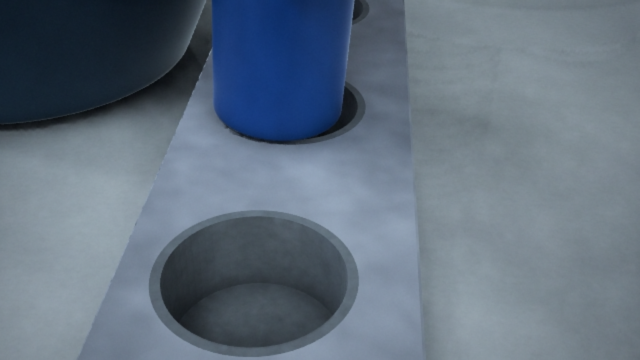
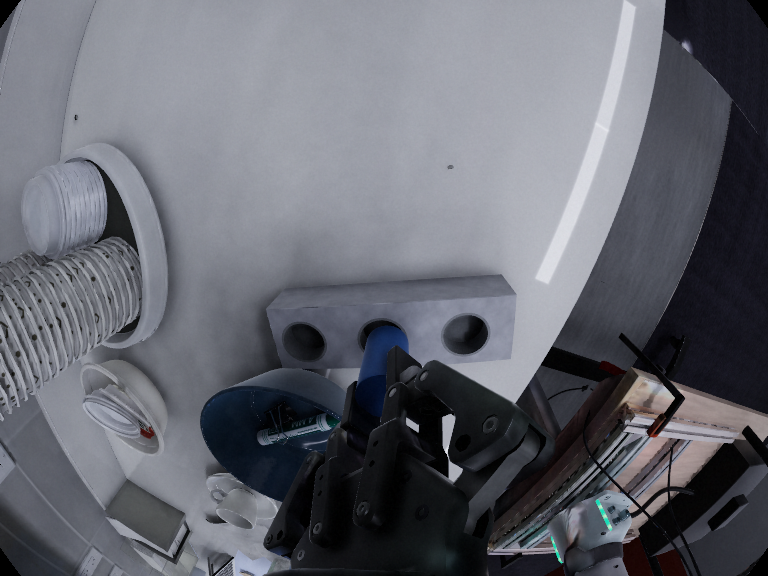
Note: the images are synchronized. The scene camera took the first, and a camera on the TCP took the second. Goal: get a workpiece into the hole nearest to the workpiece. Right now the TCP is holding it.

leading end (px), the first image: (277, 105)
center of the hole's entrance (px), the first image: (290, 103)
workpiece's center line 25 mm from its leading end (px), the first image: (283, 4)
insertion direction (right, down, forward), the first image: [-0.03, 0.81, 0.59]
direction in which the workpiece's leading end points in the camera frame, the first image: [-0.08, 0.79, 0.61]
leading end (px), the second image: (387, 344)
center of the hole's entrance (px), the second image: (382, 340)
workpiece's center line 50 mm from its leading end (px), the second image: (383, 386)
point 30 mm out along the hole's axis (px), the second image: (378, 365)
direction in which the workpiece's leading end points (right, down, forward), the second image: [0.06, -0.32, 0.95]
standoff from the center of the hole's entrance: 1.3 mm
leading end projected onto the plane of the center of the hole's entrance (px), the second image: (387, 343)
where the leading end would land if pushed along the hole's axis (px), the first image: (277, 110)

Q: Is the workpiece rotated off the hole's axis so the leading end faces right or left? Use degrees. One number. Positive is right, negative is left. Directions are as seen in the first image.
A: -3

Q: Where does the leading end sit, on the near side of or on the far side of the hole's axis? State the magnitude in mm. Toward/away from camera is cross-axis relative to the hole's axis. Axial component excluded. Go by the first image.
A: near side, 3.2 mm

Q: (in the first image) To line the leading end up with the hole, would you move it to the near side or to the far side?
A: far side

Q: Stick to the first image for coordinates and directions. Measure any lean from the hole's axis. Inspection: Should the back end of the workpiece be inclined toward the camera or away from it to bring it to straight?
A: The back end should be inclined 2° away from the camera.

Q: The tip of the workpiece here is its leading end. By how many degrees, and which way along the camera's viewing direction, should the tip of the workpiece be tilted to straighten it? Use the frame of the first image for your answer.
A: 2° toward the camera
